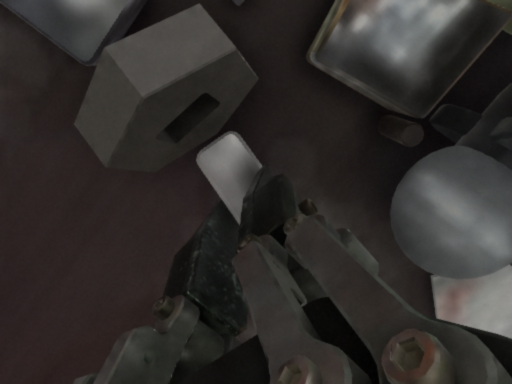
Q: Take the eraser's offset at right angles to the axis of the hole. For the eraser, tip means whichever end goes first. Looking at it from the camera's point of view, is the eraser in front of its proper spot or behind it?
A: behind
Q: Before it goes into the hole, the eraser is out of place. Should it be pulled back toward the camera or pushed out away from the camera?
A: Pulled back
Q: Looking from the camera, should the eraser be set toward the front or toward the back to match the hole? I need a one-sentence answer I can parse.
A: It should be set toward the front.
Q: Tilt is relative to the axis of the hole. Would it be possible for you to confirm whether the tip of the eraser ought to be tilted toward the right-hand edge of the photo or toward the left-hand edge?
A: It ought to be tilted toward the left-hand edge.
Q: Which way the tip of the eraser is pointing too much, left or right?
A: It points too much to the right.
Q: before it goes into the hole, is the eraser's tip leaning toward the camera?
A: yes
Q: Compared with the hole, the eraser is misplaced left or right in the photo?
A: Right
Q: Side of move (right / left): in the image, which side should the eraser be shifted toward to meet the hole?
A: Left
